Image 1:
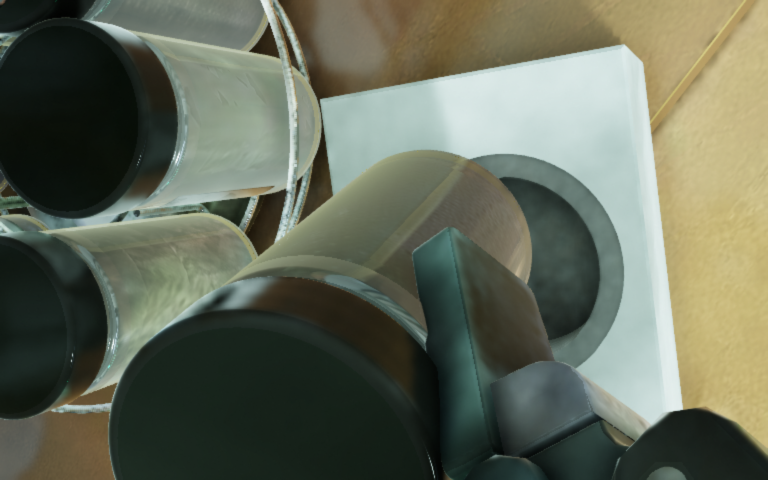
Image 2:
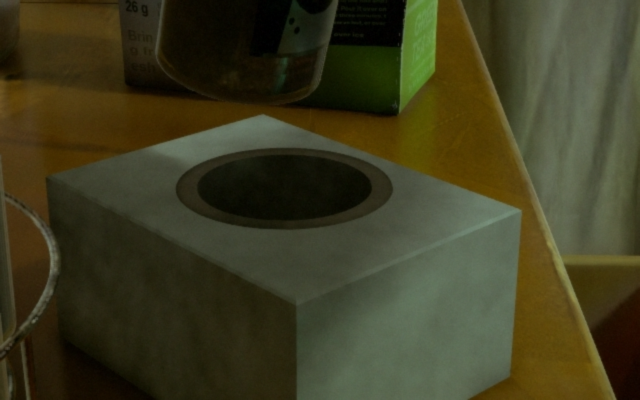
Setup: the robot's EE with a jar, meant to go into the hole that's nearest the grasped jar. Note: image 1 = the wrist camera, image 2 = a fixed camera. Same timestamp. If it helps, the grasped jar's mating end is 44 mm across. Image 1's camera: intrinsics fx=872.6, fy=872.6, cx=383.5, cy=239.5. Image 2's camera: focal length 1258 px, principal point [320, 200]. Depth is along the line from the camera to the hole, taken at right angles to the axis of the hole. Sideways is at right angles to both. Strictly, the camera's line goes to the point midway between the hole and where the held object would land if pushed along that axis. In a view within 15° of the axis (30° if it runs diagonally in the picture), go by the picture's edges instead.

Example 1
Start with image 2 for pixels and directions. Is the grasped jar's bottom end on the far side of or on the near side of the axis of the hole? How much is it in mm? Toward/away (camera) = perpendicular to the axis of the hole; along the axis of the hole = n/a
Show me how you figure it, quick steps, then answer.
Image 2: leading end at [237, 69], hole at [284, 185]
Image 1: leading end at [432, 246], hole at [503, 272]
Let g be the gap along the axis, d the offset away from image 2's camera, and s the offset to the right in image 2
s ≈ -12.1 mm
In image 2 it looks 30.5 mm out along the axis: 0.93 g + 0.38 d + 0.01 s = 30.5
In image 1 it looks 10.5 mm out along the axis: 0.27 g - 0.87 d - 0.42 s = 10.5
Solving: g = 31.5 mm, d = 3.5 mm
Answer: 3.5 mm to the far side
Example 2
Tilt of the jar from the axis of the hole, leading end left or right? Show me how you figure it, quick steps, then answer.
Leading end at [237, 69]
10 mm back along its center line: [243, 34]
If it were straight, that would be at [236, 32]
The difference has a component of 7.1 px right
At about 3.87 px/mm, that's 7.1 / 3.87 = 1.8 mm
Its rear end leans asin(1.8 / 10) = 10° that way, so its leading end points left
Answer: Left
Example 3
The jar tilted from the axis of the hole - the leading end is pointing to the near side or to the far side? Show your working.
If it were straight, the jar would be seen about 73° from end-on
It's seen about 65° from end-on
Its rear end leans 73 - 65 = 8° to the near side, so its leading end points to the far side
Answer: Far side
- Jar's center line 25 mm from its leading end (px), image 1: [402, 287]
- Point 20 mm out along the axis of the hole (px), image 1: [482, 283]
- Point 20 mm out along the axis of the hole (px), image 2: [284, 115]
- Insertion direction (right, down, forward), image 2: [0.00, 0.92, 0.39]
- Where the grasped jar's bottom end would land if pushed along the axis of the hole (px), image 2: [239, 181]
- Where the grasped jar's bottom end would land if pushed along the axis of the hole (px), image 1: [471, 232]
